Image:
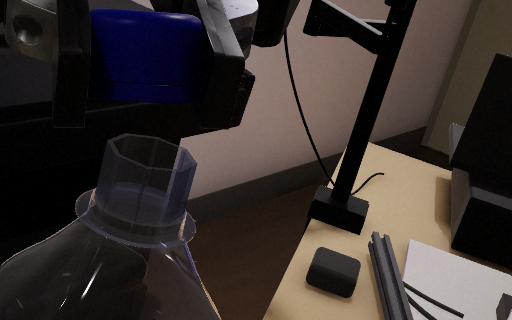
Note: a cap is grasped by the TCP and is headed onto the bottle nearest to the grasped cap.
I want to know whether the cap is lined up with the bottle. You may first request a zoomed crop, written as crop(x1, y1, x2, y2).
crop(0, 0, 240, 240)
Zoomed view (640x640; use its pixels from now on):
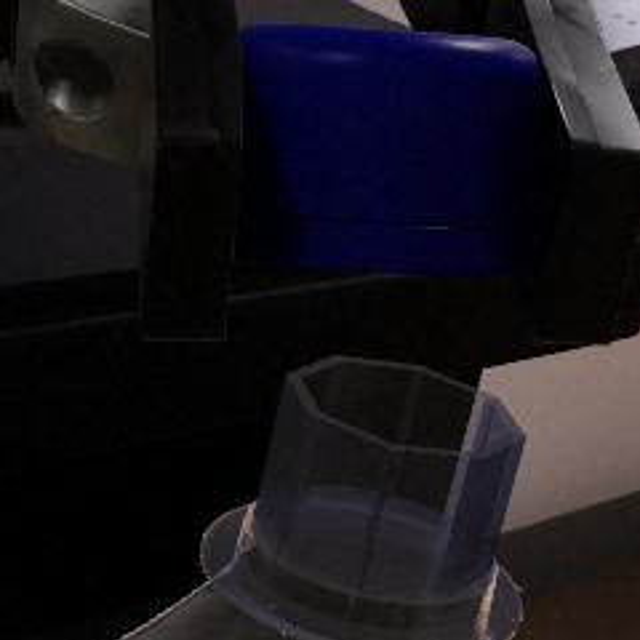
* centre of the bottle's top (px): (406, 404)
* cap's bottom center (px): (375, 258)
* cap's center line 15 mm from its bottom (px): (383, 93)
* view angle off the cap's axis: 85 deg
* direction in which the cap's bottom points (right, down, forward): [-0.07, 0.99, 0.15]
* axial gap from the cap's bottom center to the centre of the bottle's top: 16.0 mm
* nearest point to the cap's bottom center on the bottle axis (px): (445, 252)
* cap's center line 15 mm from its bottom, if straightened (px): (413, 103)
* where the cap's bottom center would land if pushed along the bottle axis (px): (336, 415)

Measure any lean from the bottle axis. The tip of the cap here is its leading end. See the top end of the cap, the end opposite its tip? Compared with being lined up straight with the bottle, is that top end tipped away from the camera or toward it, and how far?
Away from the camera, 12 degrees.

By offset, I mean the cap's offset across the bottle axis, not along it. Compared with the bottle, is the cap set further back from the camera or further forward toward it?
Further forward

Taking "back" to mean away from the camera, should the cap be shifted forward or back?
back
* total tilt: 16 deg
